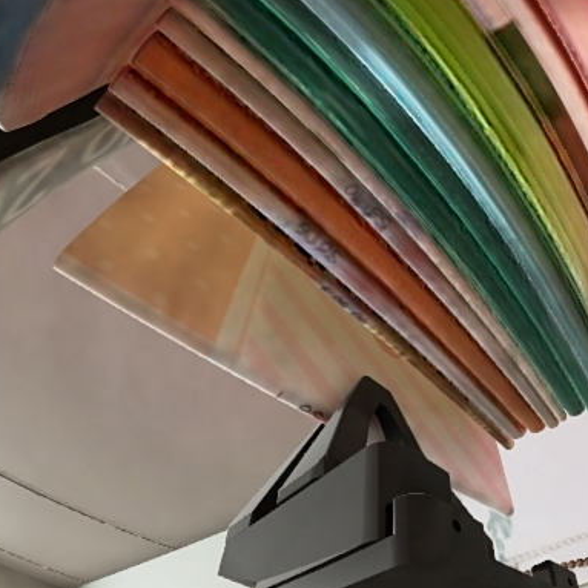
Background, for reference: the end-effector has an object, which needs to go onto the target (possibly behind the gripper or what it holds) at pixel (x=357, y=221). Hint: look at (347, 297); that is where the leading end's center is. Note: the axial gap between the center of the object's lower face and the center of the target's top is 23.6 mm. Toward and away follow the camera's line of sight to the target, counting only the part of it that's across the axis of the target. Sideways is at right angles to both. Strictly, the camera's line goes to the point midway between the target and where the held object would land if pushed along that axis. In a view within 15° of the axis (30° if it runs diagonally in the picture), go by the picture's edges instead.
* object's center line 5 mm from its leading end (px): (340, 303)
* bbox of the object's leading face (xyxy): [57, 129, 515, 512]
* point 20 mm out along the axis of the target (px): (326, 245)
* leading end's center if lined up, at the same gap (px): (320, 249)
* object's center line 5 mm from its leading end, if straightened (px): (339, 302)
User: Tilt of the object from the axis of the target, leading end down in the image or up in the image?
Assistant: up
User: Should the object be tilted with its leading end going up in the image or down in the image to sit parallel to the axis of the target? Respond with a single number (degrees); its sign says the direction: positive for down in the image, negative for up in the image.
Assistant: 9
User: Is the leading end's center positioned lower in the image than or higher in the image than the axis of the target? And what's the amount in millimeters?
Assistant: lower, 26.1 mm
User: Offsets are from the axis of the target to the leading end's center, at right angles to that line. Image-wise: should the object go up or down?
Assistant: Up
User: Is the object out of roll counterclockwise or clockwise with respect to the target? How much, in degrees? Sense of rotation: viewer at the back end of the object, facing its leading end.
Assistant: counterclockwise, 5 degrees
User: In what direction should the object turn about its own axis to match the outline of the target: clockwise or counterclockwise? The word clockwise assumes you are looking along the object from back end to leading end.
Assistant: clockwise
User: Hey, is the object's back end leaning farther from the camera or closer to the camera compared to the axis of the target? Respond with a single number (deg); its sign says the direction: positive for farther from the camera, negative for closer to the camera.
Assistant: 1
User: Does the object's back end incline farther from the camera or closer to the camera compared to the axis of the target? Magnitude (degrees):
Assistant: farther, 1 degree
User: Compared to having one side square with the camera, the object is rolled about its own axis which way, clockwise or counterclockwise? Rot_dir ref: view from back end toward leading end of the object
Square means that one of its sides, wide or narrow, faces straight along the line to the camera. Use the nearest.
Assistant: clockwise
